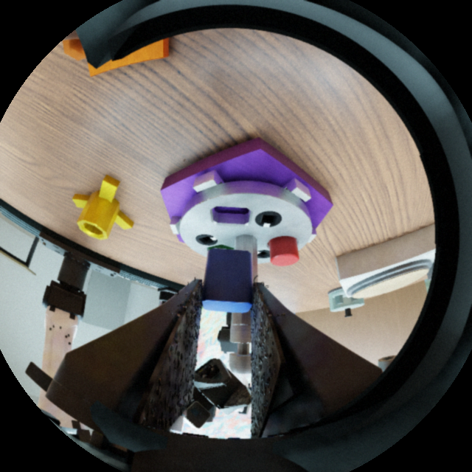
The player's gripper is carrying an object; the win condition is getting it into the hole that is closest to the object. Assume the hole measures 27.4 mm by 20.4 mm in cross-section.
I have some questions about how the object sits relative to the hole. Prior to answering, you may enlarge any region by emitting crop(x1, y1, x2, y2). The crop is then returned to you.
crop(150, 170, 330, 350)
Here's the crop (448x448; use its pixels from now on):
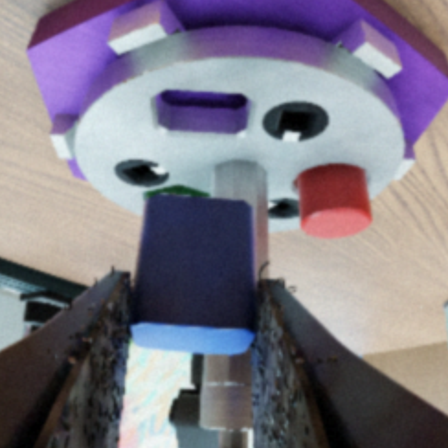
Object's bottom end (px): [198, 216]
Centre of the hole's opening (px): [202, 116]
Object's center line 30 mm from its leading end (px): [192, 333]
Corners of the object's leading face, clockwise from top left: [144, 189], [257, 198], [244, 239], [146, 231]
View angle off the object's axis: 57.2°
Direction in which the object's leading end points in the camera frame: [0.02, -0.77, 0.64]
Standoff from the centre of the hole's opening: 33 mm
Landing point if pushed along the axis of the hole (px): [204, 108]

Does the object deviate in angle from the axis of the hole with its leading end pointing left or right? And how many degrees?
0.0°

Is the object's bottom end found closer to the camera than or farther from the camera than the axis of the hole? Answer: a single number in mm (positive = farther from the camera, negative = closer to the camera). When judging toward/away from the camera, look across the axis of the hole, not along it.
-4

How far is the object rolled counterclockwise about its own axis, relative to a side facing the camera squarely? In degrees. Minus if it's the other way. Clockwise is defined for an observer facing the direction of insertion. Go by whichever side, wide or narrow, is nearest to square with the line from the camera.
-2.2

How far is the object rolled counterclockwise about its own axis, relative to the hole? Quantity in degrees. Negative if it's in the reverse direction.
-2.5

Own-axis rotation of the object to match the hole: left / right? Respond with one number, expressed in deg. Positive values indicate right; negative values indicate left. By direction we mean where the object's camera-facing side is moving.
-2.5

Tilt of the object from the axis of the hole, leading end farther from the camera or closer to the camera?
Farther

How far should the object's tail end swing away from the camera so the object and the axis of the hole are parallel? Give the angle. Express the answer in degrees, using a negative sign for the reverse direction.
9.1
